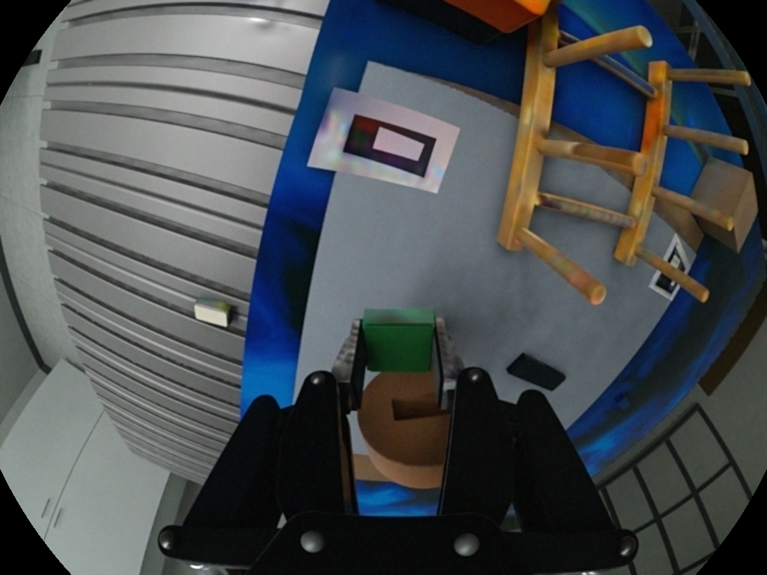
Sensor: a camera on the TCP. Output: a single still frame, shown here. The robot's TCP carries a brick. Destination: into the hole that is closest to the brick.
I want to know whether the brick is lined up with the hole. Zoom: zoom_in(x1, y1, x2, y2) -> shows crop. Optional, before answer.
zoom_in(320, 320, 490, 490)
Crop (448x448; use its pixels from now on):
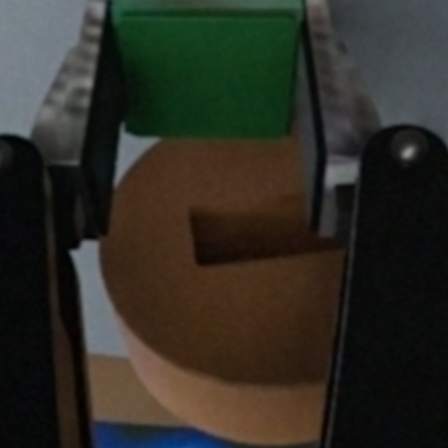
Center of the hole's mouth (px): [276, 226]
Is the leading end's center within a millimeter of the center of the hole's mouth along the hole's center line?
No
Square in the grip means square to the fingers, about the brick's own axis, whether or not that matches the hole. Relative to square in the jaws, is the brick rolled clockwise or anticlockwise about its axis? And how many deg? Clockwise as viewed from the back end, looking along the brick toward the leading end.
1° clockwise
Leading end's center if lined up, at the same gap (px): [275, 153]
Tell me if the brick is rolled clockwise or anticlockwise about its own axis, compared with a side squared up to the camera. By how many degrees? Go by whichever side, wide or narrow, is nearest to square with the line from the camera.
1° clockwise
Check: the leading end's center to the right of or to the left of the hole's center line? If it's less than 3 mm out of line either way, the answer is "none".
Left
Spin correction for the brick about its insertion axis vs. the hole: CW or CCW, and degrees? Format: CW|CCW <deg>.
CCW 6
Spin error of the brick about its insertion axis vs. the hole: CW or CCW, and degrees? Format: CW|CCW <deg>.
CW 6
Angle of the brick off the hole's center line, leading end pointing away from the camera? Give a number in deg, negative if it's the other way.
1
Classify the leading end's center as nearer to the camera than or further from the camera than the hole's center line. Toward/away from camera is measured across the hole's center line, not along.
Further
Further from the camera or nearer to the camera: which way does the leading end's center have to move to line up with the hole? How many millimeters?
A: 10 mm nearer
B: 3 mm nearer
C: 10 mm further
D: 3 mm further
A
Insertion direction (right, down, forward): [0.11, 0.85, 0.52]
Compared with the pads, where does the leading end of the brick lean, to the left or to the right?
Left
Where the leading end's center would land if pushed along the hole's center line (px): [215, 194]
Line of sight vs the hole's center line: 35°
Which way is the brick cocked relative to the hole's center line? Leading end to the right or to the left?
Left
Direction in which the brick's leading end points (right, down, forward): [0.03, 0.85, 0.53]
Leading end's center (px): [207, 121]
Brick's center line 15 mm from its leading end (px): [207, 65]
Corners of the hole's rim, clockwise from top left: [187, 206], [355, 185], [370, 244], [191, 267]
